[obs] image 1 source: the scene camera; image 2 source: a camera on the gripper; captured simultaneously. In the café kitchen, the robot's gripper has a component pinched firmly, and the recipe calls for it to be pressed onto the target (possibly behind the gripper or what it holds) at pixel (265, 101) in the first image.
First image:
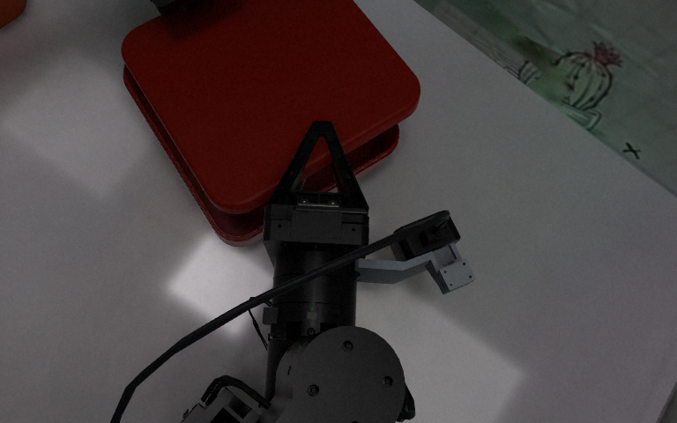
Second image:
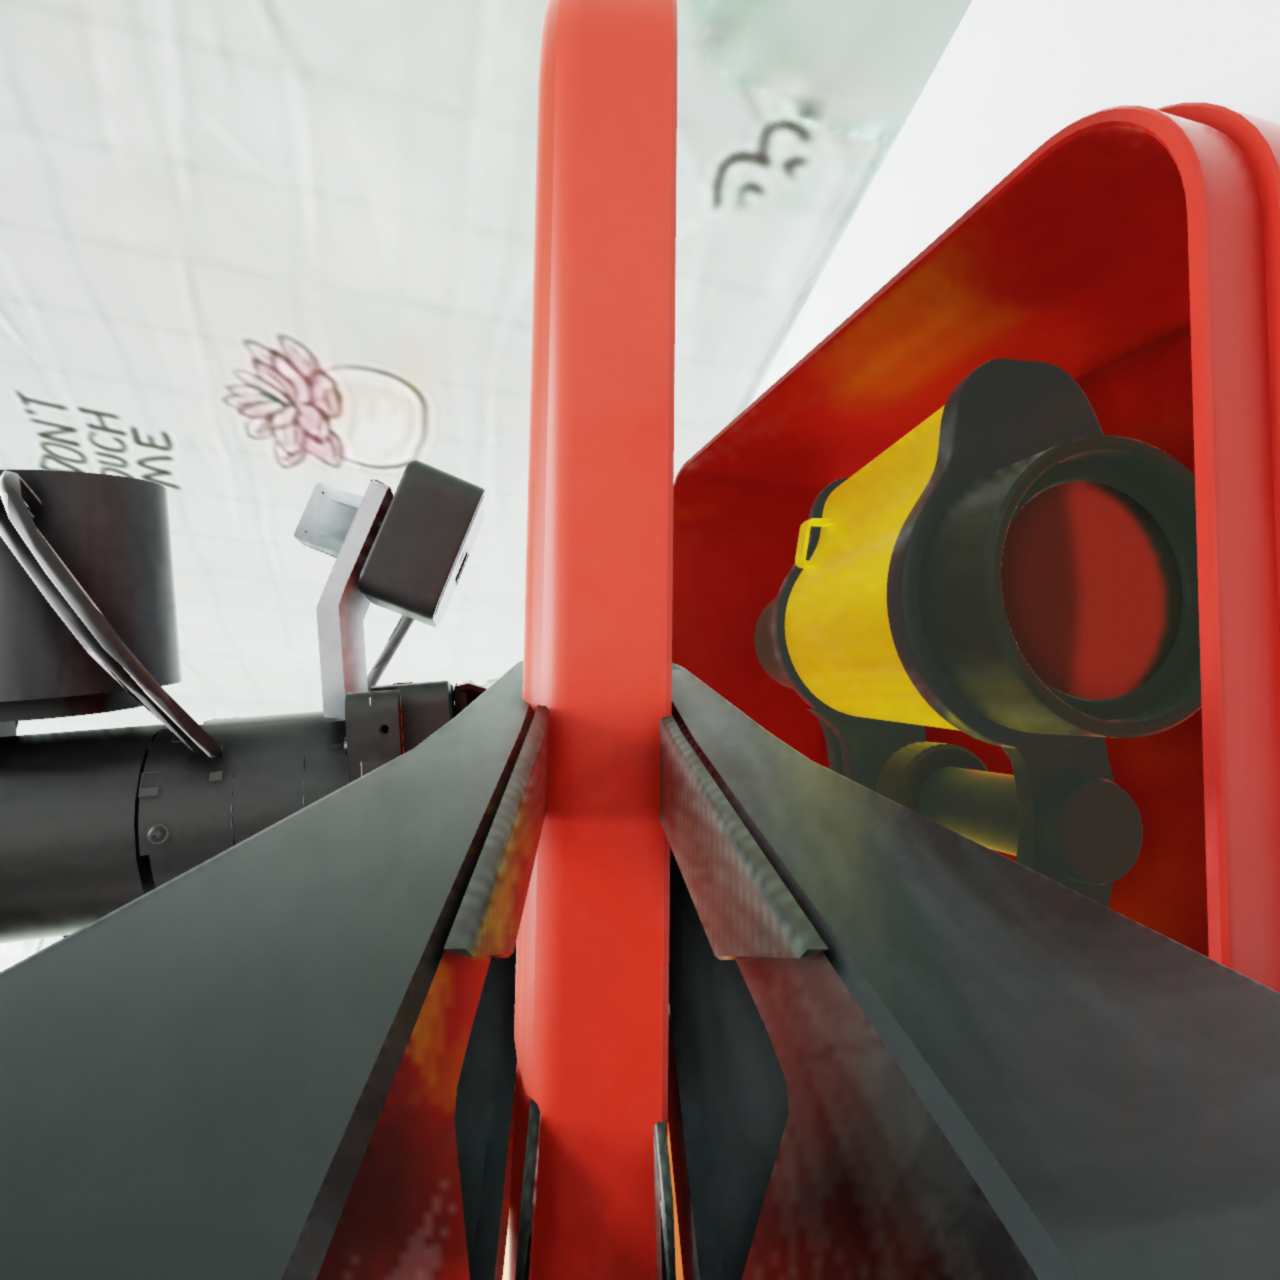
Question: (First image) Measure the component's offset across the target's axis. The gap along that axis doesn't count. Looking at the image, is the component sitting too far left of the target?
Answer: No
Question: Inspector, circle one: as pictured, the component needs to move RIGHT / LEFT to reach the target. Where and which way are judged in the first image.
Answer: Left
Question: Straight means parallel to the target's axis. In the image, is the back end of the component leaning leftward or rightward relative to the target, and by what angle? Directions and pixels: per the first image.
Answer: Leftward, 9.4°
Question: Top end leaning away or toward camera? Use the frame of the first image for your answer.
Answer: away
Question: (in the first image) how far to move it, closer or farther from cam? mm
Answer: closer, 12.1 mm
